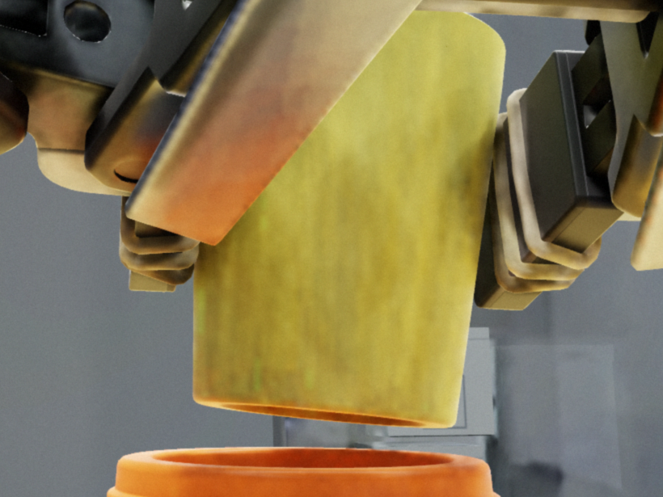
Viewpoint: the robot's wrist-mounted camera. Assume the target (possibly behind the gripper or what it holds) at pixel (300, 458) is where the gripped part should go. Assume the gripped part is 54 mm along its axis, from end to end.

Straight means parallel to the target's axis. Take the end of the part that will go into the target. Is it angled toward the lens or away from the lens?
Toward the lens
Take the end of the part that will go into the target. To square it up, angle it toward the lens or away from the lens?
Away from the lens
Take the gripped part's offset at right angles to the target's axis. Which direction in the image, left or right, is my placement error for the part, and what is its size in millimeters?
Right, 3 mm
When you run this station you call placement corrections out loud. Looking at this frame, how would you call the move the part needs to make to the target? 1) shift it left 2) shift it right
1
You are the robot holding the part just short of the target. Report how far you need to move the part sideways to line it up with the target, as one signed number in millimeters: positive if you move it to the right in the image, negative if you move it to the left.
-3 mm
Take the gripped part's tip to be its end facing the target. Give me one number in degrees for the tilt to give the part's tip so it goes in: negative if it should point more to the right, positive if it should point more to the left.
-6°
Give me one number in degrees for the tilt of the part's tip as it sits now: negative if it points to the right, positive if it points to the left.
+6°
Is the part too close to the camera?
No.
